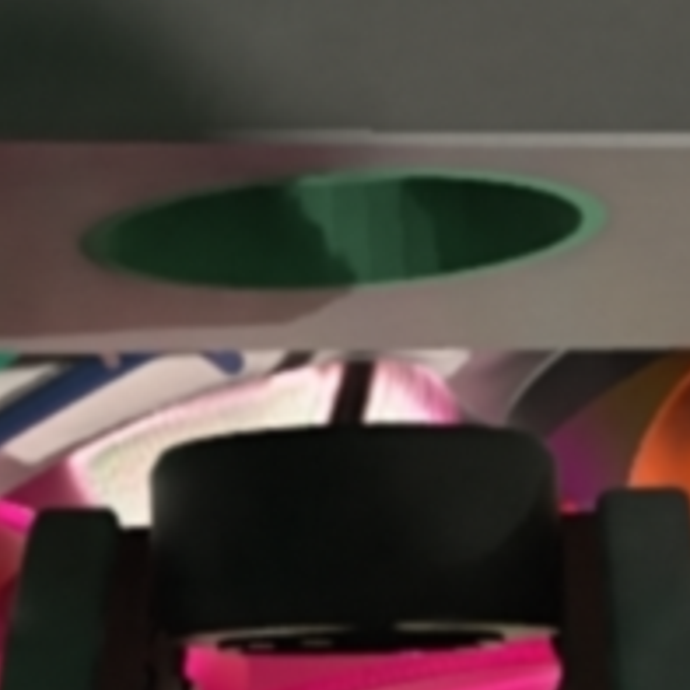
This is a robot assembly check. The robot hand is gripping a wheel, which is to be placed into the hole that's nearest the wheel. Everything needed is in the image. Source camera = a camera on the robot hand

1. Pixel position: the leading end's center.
(350, 450)

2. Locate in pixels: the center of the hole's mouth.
(340, 237)

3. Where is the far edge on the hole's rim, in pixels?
(343, 285)

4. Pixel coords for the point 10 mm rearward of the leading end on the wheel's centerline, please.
(358, 620)

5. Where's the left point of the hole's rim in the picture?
(102, 251)

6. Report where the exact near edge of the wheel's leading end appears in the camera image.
(348, 420)

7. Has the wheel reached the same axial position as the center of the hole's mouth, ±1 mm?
No

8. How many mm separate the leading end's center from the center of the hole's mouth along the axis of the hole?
12.4 mm

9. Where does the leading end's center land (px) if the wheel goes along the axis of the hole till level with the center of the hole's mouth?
(338, 249)

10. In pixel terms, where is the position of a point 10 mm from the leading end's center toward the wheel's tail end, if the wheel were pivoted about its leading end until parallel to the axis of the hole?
(361, 620)

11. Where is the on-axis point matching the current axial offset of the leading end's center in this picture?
(353, 442)

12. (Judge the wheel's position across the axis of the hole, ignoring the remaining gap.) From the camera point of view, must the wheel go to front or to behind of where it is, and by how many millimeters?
To front, 3.4 mm

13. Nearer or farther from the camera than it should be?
farther

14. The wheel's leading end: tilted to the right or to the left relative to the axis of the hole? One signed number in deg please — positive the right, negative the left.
0.9
